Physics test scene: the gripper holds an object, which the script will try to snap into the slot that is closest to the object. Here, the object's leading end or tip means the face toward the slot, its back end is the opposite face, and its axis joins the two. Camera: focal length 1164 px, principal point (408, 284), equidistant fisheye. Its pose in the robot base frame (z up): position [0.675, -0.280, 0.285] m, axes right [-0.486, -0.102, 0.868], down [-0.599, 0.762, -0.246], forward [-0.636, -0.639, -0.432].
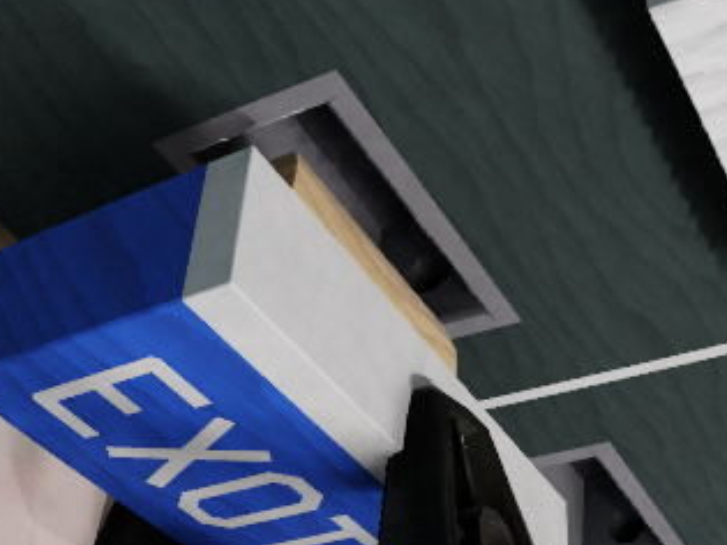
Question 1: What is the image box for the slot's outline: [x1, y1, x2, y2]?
[193, 103, 485, 342]
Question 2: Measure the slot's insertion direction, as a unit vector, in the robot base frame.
[0.00, -1.00, 0.01]
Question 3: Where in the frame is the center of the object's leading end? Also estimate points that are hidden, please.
(323, 262)
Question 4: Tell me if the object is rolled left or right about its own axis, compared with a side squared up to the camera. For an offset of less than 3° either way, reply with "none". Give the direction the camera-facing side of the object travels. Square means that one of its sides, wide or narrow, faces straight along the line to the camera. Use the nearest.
Left
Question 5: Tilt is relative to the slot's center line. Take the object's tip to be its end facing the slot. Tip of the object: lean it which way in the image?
Right
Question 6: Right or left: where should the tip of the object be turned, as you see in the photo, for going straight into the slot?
right
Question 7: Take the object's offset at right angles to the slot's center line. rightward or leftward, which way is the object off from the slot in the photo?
leftward
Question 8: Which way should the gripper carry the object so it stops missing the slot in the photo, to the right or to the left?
It should carry it to the right.
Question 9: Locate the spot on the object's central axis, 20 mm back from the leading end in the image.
(310, 395)
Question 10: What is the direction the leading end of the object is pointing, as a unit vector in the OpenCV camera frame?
[0.03, -0.78, 0.62]
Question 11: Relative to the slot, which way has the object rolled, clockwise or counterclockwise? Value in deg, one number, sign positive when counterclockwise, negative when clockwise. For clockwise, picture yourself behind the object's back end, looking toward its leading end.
-1
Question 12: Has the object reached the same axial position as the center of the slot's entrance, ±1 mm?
No
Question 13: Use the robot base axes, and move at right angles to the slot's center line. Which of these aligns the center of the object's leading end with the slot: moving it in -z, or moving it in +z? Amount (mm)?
0 mm
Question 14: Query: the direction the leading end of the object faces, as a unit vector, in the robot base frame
[0.06, -1.00, -0.05]
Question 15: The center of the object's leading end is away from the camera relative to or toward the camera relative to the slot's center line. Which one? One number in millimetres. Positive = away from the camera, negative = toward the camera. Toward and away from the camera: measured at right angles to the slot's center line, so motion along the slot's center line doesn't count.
-3
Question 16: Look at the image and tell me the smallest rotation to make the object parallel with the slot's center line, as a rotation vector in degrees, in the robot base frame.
[-4, 0, -3]
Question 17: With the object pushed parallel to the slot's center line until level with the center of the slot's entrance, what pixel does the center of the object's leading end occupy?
(332, 217)
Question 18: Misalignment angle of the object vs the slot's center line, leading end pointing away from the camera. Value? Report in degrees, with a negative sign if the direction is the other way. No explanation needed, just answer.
0
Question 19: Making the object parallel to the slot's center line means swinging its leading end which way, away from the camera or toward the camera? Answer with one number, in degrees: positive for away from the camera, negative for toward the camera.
0
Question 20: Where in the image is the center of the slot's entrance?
(346, 236)
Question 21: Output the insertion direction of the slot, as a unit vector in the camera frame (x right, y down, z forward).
[0.11, -0.76, 0.64]
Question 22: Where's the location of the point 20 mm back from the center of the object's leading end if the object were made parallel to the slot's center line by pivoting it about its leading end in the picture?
(296, 392)
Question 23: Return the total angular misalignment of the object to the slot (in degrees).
5
